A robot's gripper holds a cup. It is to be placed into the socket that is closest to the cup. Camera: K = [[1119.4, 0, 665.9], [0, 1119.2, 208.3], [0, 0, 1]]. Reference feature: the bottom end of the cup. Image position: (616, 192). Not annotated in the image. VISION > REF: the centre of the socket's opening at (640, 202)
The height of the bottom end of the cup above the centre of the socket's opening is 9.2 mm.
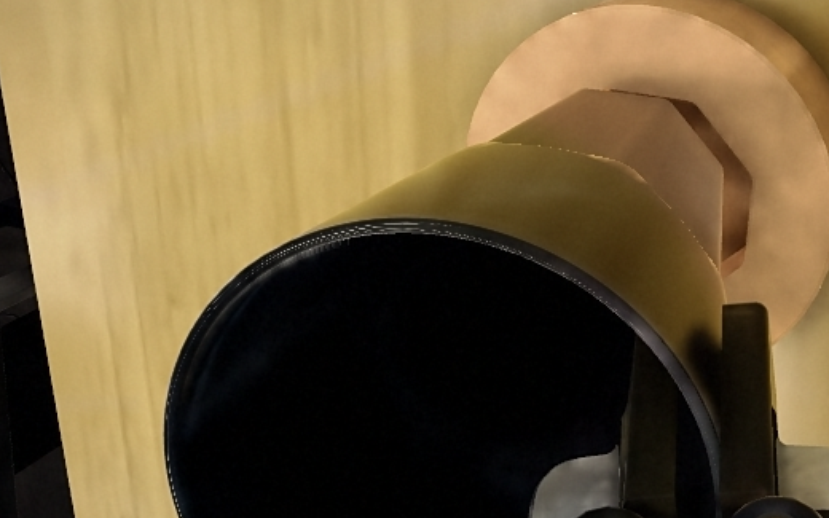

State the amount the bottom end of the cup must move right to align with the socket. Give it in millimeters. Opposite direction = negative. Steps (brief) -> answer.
Leading end at (616, 192), socket at (640, 202)
Gap along the axis ≈ 9.2 mm
Pushed straight in, it lands at (629, 181)
Its miss has a component of 10.9 px left
Scale that way ≈ 3.81 px/mm
Offset = 10.9 / 3.81 = 2.9 mm
Final answer: 2.9
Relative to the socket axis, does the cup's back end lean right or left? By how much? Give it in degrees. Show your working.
Leading end at (616, 192)
50 mm back along its center line: (571, 269)
If it were straight, that would be at (531, 267)
The difference has a component of 38.4 px right
At about 4.64 px/mm, that's 38.4 / 4.64 = 8.3 mm
Its back end leans asin(8.3 / 50) = 10° that way, so its leading end points left
Final answer: Right, 10°
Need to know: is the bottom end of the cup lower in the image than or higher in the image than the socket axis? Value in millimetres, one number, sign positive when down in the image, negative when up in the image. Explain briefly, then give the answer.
Leading end at (616, 192), socket at (640, 202)
Gap along the axis ≈ 9.2 mm
Pushed straight in, it lands at (629, 181)
Its miss has a component of 20.2 px up in the image
Scale that way ≈ 3.81 px/mm
Offset = 20.2 / 3.81 = 5.3 mm
Final answer: -5.3
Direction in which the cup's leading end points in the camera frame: [0.14, -0.32, 0.94]
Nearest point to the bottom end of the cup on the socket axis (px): (628, 214)
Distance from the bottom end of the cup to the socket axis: 6.0 mm
